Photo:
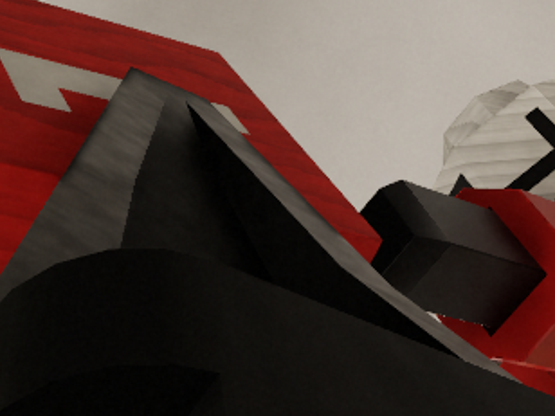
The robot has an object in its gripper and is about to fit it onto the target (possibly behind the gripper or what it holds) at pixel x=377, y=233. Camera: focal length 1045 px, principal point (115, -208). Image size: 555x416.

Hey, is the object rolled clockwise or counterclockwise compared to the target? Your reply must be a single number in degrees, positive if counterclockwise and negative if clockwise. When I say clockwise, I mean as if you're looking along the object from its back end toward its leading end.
13.2
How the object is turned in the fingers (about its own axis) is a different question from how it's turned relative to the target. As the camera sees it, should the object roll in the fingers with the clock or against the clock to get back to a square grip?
with the clock
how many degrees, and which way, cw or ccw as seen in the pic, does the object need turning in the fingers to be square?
10.4° cw
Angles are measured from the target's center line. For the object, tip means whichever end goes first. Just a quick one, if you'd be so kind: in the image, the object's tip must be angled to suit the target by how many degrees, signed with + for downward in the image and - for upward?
+3.3°
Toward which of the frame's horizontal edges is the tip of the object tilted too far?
Toward the top edge
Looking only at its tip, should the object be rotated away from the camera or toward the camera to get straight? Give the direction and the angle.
Away from the camera, 6.6°
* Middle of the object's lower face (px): (257, 197)
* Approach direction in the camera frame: [0.75, 0.40, 0.53]
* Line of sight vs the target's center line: 37.5 degrees
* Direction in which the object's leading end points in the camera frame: [0.83, 0.34, 0.45]
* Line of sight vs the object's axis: 50.2 degrees
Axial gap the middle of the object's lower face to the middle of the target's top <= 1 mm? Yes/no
No
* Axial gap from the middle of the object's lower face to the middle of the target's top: 24.7 mm
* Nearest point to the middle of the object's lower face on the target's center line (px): (257, 197)
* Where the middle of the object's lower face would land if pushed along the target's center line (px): (377, 232)
